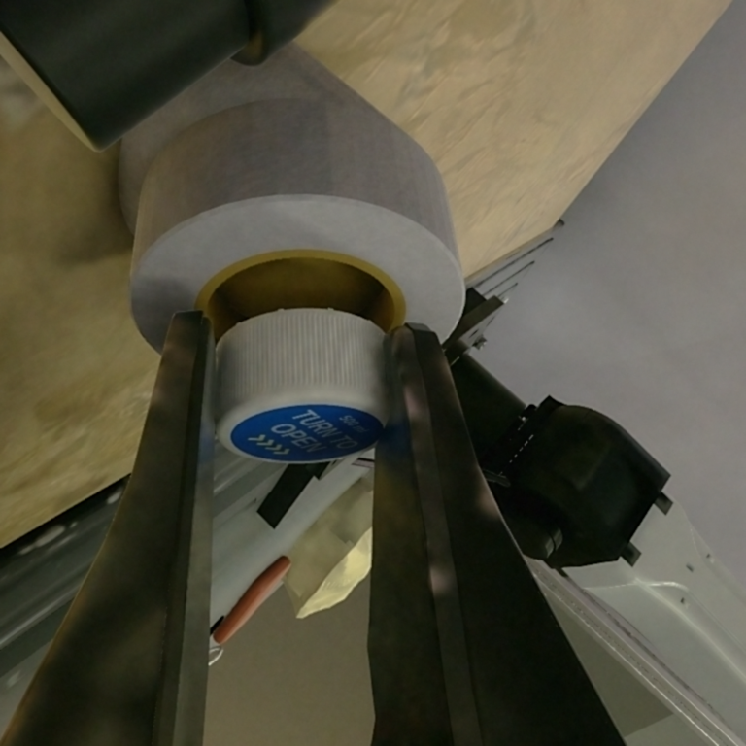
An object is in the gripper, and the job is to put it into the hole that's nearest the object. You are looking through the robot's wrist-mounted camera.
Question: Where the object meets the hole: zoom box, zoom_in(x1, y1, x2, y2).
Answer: zoom_in(130, 220, 490, 580)
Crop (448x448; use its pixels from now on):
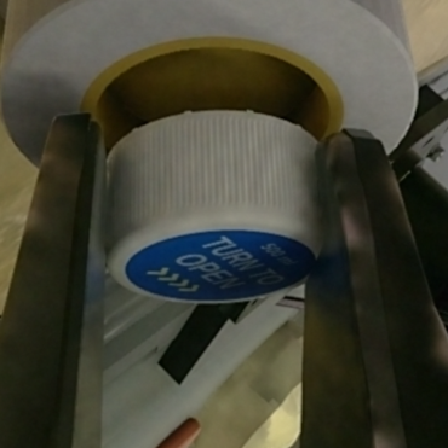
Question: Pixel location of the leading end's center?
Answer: (216, 167)
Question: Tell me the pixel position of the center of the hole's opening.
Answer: (214, 123)
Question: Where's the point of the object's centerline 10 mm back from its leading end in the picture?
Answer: (219, 232)
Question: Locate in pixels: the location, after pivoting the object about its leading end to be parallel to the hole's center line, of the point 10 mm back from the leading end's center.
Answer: (219, 230)
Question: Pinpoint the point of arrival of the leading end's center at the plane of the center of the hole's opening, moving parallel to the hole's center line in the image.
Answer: (216, 149)
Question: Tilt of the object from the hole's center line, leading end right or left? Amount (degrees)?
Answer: 0°
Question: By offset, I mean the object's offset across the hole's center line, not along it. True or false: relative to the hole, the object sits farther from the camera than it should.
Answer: True
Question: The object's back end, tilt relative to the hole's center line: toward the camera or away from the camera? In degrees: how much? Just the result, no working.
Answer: Away, 3°
